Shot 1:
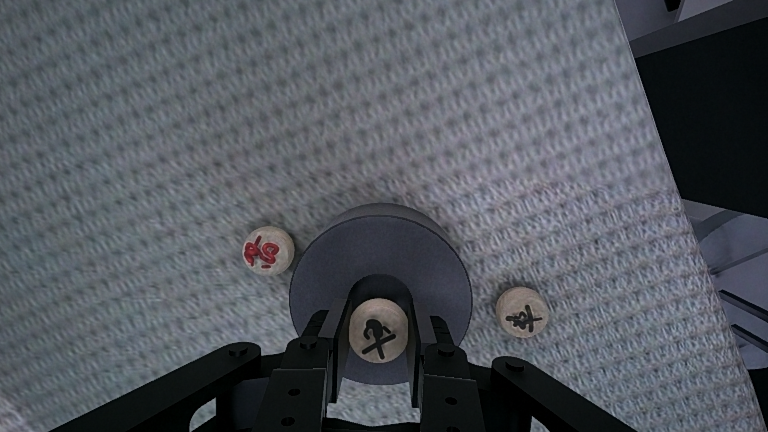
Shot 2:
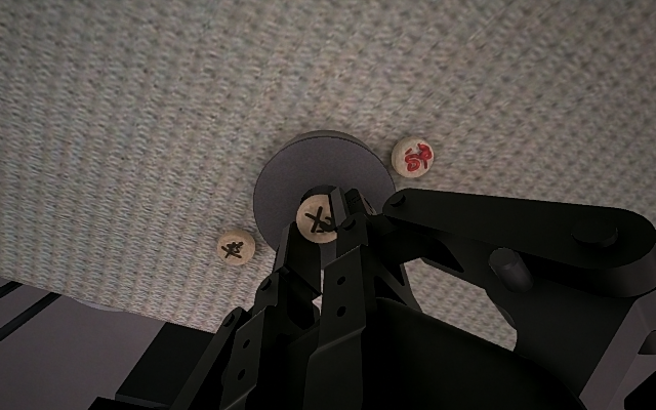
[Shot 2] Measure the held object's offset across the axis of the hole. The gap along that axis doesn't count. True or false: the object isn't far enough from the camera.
True
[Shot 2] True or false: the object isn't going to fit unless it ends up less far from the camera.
False
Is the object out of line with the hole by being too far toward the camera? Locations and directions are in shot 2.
Yes
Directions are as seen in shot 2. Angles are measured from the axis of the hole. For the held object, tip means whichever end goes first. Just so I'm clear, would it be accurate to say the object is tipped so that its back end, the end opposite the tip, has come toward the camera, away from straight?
No
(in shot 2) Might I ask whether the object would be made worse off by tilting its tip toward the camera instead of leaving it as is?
Yes
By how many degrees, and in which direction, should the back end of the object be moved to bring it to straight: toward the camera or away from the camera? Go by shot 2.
3.7°, toward the camera
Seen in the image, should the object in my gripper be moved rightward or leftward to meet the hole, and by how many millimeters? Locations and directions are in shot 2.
Rightward, 2 mm
